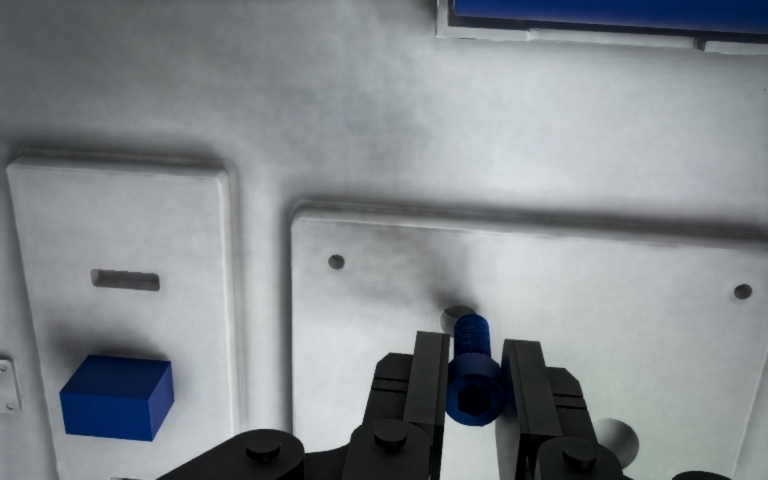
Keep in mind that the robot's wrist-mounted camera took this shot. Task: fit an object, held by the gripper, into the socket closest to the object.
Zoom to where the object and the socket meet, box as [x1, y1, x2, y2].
[400, 250, 560, 410]
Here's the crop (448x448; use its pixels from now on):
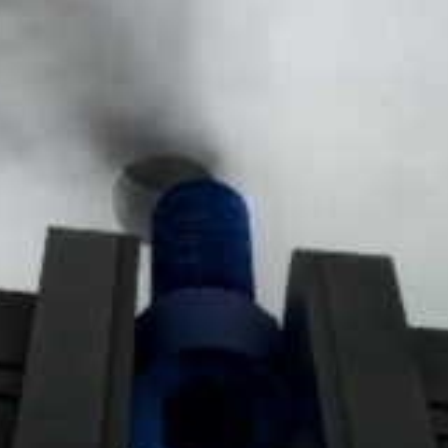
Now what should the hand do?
Shift the object 2.8 mm to the left. Then guide it straight in.
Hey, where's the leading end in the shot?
(200, 221)
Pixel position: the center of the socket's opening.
(165, 201)
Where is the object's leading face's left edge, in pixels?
(150, 221)
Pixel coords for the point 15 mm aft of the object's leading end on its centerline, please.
(203, 320)
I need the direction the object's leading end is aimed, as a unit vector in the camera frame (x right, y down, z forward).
[0.08, -0.40, 0.91]
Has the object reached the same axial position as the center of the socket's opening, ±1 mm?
no
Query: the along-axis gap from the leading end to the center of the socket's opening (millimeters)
3.8
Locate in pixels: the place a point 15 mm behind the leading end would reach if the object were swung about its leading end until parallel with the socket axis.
(201, 324)
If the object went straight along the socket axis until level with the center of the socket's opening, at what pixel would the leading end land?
(199, 197)
